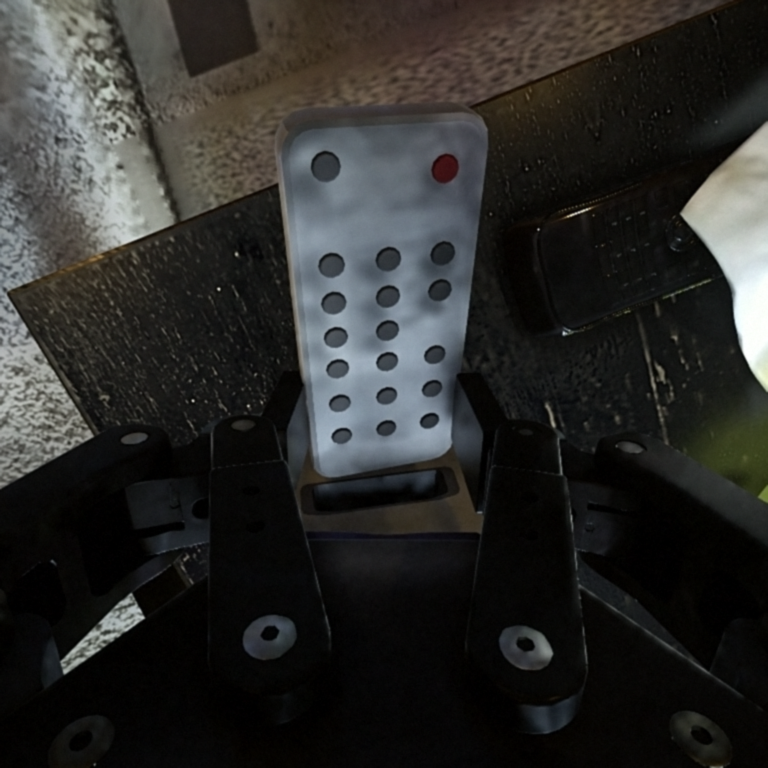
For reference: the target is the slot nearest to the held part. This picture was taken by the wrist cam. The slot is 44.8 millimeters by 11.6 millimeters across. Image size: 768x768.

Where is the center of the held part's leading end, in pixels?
(381,459)
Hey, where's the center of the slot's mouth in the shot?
(380,490)
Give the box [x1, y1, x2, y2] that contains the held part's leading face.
[319, 438, 444, 481]
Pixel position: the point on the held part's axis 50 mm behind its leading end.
(382,323)
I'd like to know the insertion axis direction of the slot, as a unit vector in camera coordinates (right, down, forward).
[0.00, 0.77, 0.64]
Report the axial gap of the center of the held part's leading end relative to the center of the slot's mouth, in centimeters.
1.5 cm
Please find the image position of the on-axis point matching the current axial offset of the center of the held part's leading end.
(380,460)
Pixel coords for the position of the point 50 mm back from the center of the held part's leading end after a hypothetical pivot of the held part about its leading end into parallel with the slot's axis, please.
(381,326)
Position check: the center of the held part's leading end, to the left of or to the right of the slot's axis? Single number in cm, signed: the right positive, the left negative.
0.0
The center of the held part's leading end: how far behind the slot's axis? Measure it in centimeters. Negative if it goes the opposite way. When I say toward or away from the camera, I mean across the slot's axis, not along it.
0.1
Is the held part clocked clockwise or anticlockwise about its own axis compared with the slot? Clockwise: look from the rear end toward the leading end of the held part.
Anticlockwise
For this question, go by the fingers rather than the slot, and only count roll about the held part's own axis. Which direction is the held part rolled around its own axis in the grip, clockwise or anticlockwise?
Anticlockwise
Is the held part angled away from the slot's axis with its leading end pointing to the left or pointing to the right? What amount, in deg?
Left, 0.3°
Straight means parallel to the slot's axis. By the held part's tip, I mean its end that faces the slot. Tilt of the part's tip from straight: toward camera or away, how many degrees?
Toward, 1.8°
